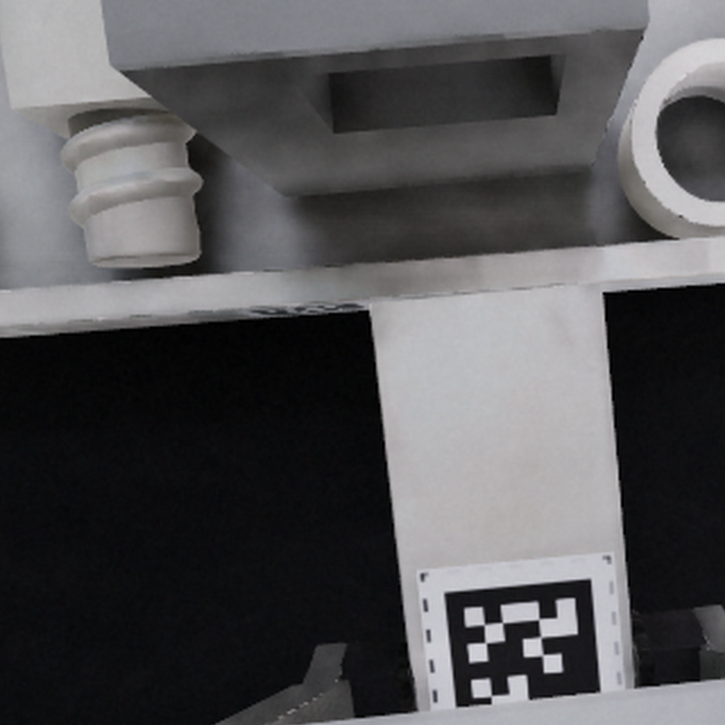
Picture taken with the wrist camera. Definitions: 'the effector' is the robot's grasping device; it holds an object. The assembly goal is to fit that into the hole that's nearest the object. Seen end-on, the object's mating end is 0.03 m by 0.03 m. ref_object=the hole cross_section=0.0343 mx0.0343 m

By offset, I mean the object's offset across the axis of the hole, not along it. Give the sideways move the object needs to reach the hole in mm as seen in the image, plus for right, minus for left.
-4.2 mm
